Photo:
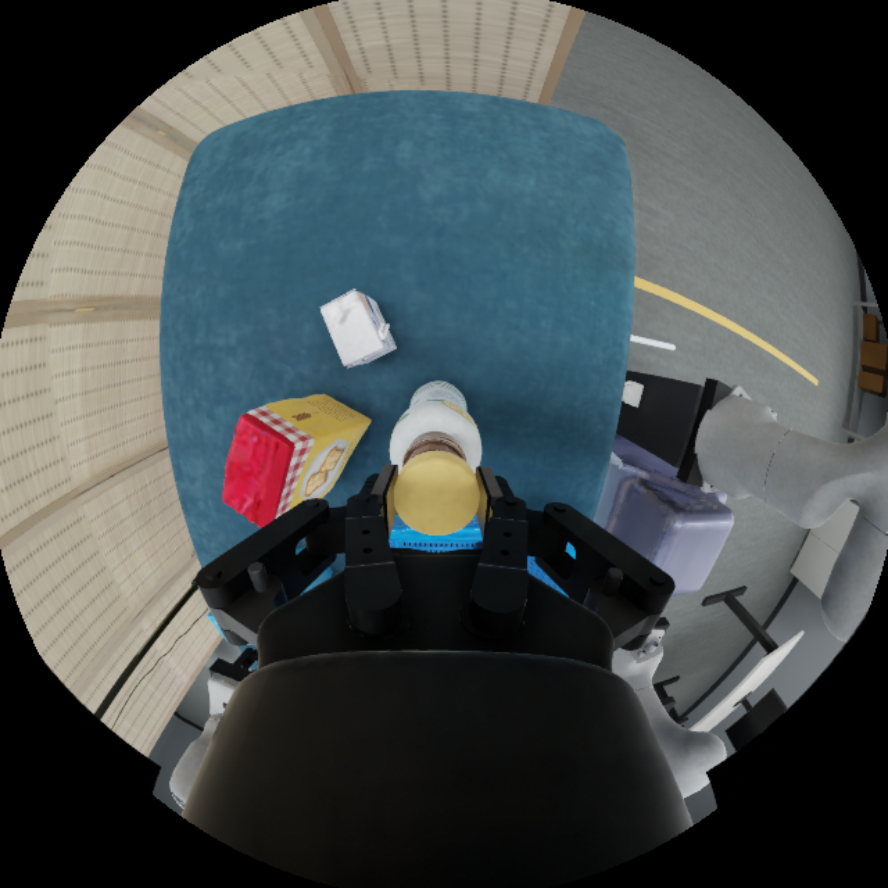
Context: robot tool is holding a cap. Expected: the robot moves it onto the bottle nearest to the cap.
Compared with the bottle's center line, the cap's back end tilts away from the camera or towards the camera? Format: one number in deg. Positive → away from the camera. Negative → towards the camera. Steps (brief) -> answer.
If it were straight, the cap would be seen about 25° from end-on
It's seen about 25° from end-on
Its back end leans 25 - 25 = 0°
=> 0
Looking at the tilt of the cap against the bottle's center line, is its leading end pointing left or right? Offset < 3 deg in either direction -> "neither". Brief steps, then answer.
Leading end at x=436, y=488
10 mm back along its center line: x=436, y=497
If it were straight, that would be at x=436, y=497
The difference has a component of 0.1 px left
At about 2.13 px/mm, that's 0.1 / 2.13 = 0.0 mm
Its back end leans asin(0.0 / 10) = 0° that way
=> neither
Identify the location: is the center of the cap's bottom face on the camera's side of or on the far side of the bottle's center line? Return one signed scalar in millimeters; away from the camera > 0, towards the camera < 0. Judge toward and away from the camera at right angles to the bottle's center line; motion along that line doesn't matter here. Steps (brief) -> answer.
Leading end at x=436, y=488, bottle at x=434, y=478
Gap along the axis ≈ 18.8 mm
Pushed straight on, it lands at x=437, y=473
Its miss has a component of 5.1 px towards the camera
Scale that way ≈ 1.65 px/mm
Offset = 5.1 / 1.65 = 3.1 mm
=> -3.1
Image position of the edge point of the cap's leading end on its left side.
x=396, y=486
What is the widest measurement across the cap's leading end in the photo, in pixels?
80 px
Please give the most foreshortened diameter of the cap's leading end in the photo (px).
72 px
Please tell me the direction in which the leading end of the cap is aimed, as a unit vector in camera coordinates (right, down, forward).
[0.00, -0.30, 0.96]
